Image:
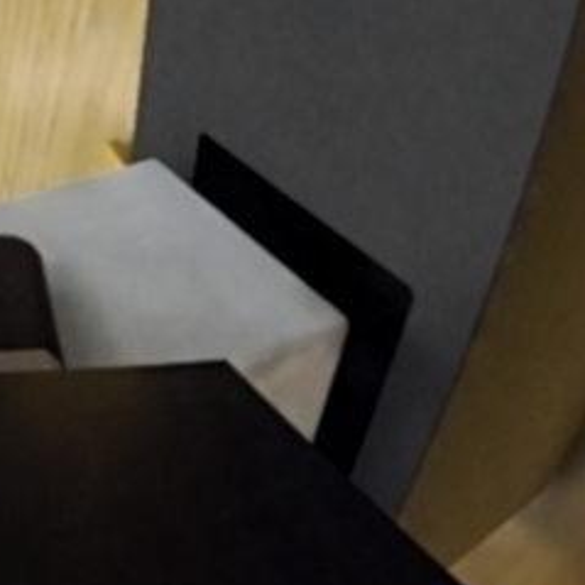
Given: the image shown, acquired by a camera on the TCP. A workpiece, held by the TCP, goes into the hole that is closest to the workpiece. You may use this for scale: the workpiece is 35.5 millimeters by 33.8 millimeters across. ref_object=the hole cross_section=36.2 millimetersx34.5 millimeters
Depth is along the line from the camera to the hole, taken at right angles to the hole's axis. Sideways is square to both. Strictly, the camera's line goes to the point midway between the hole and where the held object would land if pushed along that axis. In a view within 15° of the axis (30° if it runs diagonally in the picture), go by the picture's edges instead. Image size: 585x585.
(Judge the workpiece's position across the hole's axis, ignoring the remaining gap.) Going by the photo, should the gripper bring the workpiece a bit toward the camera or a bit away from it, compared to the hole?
A bit toward the camera, 4.6 mm.

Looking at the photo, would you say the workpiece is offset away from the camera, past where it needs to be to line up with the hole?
Yes
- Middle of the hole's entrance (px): (271, 318)
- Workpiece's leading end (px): (222, 338)
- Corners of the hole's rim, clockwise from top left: (199, 128), (416, 290), (340, 502), (167, 335)
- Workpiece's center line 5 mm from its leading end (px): (190, 352)
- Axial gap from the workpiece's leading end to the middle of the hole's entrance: 4.6 mm
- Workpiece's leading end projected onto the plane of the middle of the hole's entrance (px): (251, 326)
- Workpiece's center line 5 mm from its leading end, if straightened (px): (190, 352)
